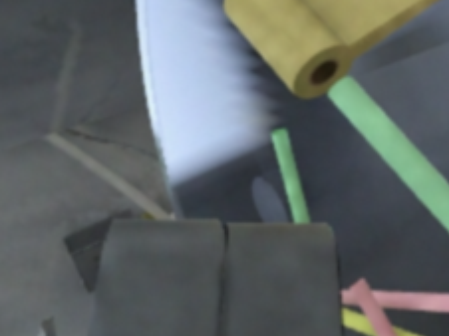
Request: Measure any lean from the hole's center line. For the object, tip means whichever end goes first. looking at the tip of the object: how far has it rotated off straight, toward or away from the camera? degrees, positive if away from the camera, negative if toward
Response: -8°
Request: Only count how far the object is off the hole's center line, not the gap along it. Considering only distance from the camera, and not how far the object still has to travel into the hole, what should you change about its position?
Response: Move it farther from the camera
